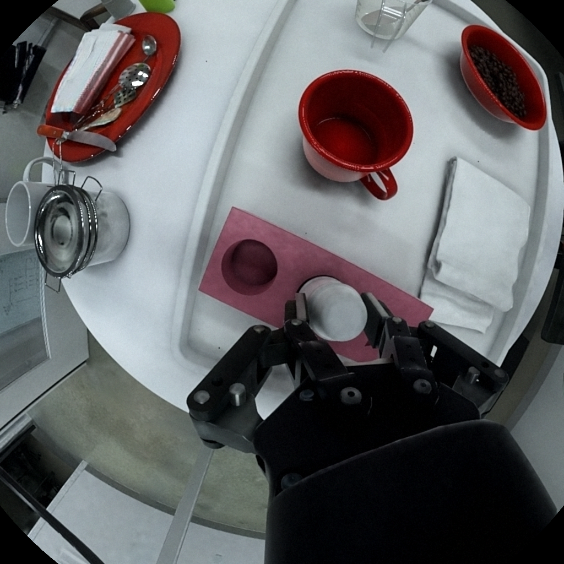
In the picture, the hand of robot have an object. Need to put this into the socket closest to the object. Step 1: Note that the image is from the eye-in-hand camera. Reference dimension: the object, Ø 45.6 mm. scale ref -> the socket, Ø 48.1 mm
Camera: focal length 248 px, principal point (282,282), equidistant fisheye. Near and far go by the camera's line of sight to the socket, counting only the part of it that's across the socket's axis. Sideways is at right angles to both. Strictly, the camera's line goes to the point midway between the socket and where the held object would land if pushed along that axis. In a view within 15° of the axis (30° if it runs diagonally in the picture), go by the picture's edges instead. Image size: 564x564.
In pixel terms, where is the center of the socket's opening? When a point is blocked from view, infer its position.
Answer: (322,302)
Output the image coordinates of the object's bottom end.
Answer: (323,303)
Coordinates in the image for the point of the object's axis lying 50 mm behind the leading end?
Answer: (336,312)
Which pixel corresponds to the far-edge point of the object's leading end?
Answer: (332,328)
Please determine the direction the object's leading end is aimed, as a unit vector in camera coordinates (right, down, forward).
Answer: [0.00, -0.02, 1.00]
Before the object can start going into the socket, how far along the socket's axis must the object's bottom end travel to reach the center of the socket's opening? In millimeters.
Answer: Unclear from this far: roughly 2 to 24 mm. A closer look would settle it.
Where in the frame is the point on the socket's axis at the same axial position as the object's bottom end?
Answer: (323,304)
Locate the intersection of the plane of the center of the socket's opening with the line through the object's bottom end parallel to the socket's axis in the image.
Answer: (322,301)
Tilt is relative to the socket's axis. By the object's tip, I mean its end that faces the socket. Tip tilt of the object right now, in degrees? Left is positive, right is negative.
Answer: +6°
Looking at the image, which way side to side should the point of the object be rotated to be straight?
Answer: Right
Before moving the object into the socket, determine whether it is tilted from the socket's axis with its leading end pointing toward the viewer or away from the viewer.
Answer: away
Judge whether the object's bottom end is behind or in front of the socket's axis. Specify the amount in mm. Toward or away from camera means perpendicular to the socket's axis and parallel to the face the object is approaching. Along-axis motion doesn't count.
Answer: in front, 0.5 mm
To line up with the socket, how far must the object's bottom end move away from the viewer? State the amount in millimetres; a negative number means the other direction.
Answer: 0.5
